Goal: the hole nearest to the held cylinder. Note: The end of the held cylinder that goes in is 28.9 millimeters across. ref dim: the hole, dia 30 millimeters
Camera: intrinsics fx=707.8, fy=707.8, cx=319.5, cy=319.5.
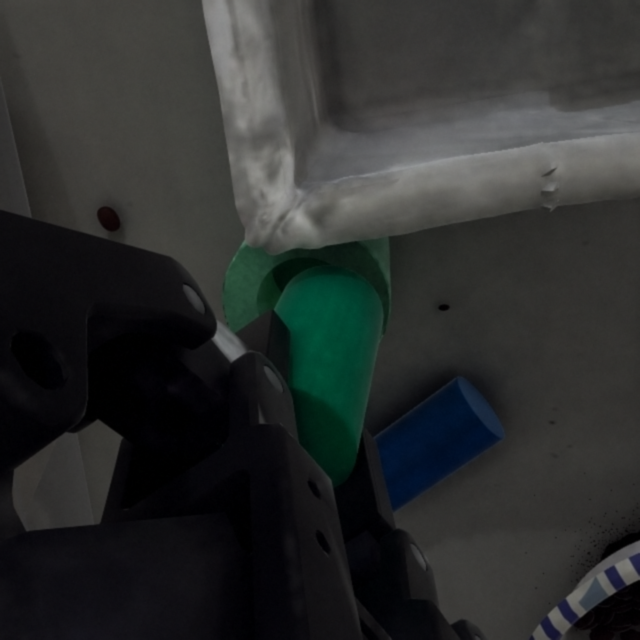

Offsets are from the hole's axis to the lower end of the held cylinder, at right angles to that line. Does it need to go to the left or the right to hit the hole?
left

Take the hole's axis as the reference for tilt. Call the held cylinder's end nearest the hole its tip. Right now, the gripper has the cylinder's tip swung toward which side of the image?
Right

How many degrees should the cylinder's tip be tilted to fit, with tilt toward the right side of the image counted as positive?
-4°

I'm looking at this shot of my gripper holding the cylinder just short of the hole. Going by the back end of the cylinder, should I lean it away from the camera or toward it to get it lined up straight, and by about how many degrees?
Toward the camera, 5°

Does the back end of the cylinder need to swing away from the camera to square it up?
No

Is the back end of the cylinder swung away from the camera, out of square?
Yes

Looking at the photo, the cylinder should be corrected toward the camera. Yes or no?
No

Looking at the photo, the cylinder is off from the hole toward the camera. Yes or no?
Yes

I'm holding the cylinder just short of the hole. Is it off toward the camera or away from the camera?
It's off toward the camera.
